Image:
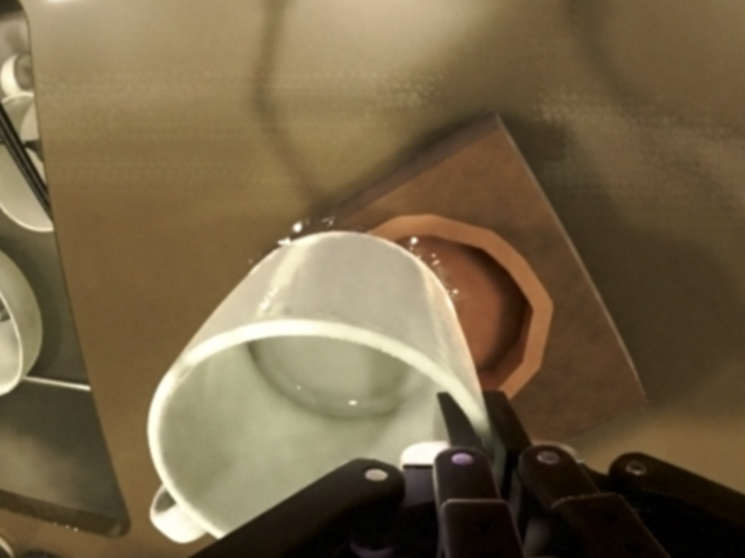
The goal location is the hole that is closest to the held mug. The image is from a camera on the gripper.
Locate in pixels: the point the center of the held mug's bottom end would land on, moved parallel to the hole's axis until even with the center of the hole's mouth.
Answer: [363, 281]
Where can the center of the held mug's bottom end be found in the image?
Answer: [347, 325]
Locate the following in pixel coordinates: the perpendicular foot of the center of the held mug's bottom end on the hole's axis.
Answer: [426, 380]
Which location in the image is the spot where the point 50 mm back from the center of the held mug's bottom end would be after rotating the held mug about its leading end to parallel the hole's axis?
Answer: [316, 416]
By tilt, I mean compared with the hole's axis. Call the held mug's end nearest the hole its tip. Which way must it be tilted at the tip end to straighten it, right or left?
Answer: right
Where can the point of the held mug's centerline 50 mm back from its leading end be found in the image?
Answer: [328, 422]
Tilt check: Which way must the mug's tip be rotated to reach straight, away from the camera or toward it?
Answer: The tip must be rotated 2° away from the camera.
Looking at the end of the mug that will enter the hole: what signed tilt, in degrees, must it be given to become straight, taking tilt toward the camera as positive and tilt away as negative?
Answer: -2°
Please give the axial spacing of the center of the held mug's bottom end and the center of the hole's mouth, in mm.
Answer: 36 mm
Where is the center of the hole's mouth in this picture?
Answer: [431, 330]
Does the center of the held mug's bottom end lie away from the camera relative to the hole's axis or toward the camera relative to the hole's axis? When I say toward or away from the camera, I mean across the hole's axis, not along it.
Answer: toward
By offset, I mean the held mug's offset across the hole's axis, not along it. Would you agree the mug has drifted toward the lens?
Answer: Yes
